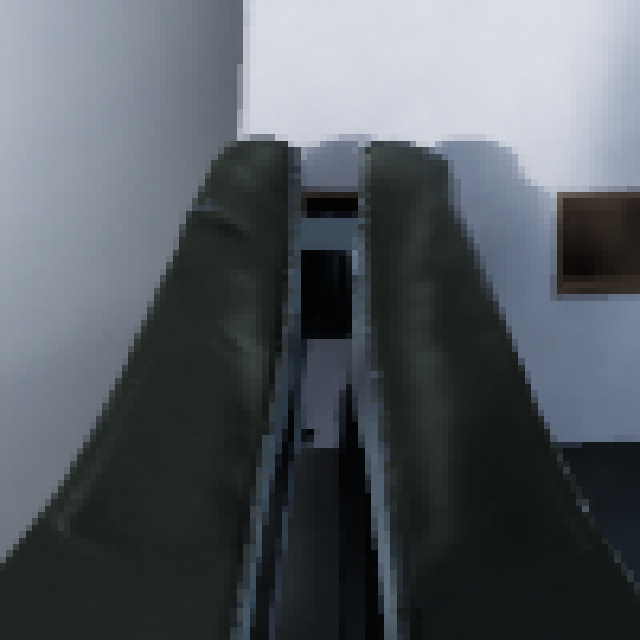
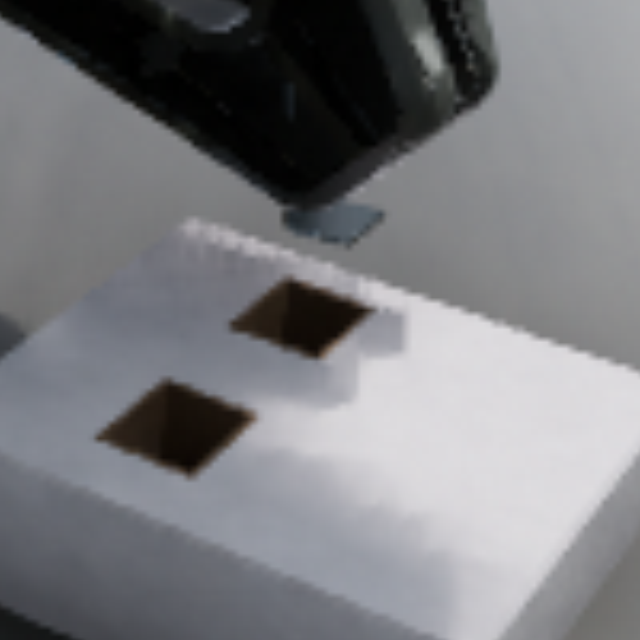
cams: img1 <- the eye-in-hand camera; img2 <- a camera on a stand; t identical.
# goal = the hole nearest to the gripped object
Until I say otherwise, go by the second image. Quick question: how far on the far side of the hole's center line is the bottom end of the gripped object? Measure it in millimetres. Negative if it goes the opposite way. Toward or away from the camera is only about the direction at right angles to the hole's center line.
3.1

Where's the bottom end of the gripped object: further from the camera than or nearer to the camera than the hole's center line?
Further

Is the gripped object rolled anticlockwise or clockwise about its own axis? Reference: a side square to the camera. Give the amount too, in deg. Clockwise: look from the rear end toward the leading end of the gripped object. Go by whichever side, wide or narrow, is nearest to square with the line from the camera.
Can't tell exactly from this view: probably between 49° clockwise and 17° clockwise. A closer look or another angle would help.
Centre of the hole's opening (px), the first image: (364, 244)
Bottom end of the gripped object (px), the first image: (325, 252)
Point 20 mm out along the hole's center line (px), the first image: (399, 277)
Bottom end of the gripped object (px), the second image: (334, 225)
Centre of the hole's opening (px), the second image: (302, 317)
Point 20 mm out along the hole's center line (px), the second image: (340, 69)
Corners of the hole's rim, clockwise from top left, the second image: (235, 325), (288, 280), (368, 309), (317, 356)
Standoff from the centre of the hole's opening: 6.5 mm
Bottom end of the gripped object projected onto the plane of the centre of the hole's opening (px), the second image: (322, 300)
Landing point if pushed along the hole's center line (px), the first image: (317, 243)
